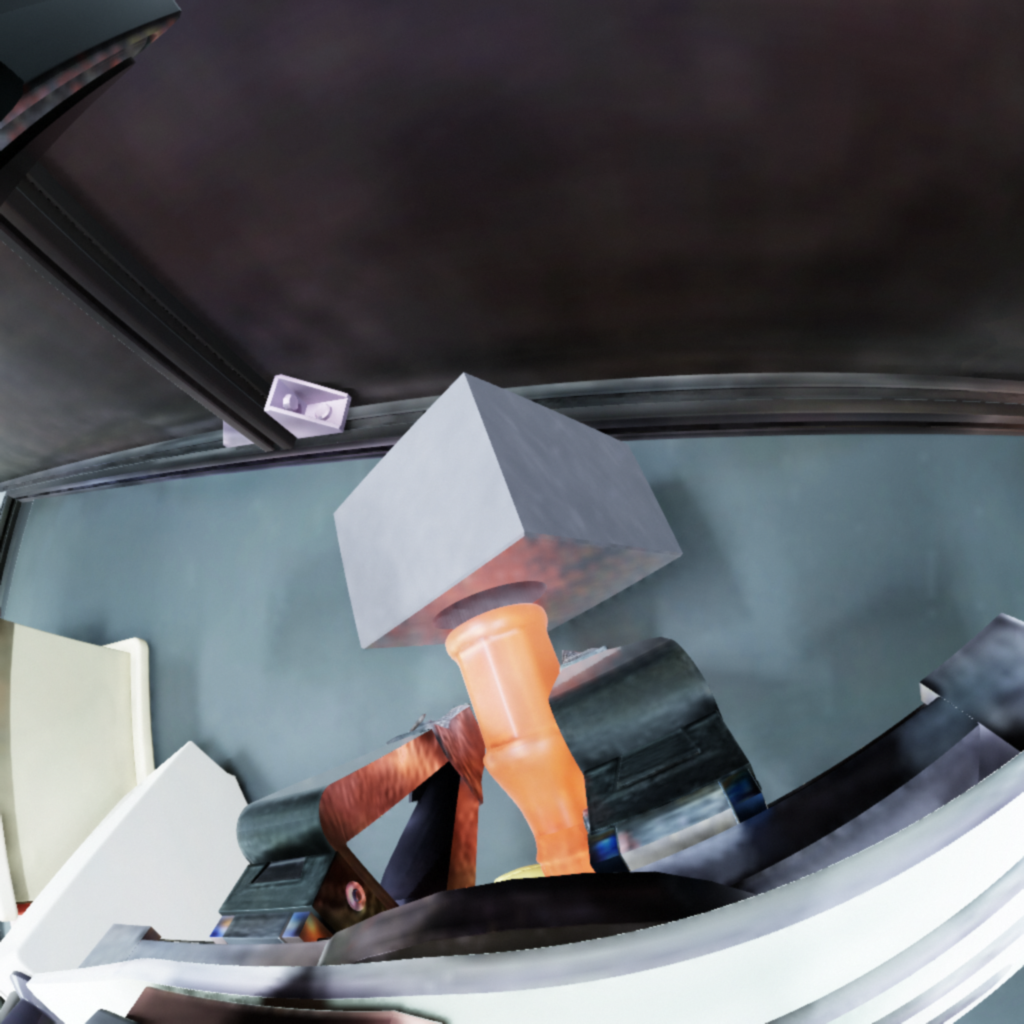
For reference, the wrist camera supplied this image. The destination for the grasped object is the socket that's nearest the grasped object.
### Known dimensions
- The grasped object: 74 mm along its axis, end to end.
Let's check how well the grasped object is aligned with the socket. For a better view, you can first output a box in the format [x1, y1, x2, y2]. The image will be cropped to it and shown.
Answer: [330, 570, 730, 970]
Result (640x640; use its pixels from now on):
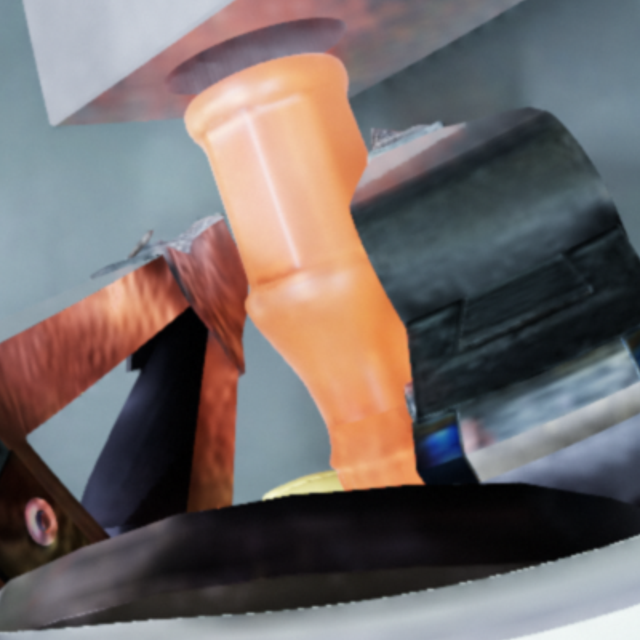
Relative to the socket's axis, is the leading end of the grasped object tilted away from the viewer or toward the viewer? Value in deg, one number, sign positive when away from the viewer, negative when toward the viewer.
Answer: 3
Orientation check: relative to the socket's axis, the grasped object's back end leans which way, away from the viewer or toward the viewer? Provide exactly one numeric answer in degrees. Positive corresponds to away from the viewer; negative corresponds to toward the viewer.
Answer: -3
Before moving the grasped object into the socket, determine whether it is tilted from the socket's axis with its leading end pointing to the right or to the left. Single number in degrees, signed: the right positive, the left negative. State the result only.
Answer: -1
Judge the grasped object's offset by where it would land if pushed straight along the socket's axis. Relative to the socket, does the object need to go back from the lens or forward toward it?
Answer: Forward toward the lens, 14 mm.
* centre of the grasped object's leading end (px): [261, 87]
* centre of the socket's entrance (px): [255, 59]
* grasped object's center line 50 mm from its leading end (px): [359, 351]
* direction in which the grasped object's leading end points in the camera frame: [-0.33, -0.82, 0.47]
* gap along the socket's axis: 1 mm
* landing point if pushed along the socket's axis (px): [259, 79]
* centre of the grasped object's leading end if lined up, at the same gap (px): [258, 67]
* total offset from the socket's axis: 14 mm
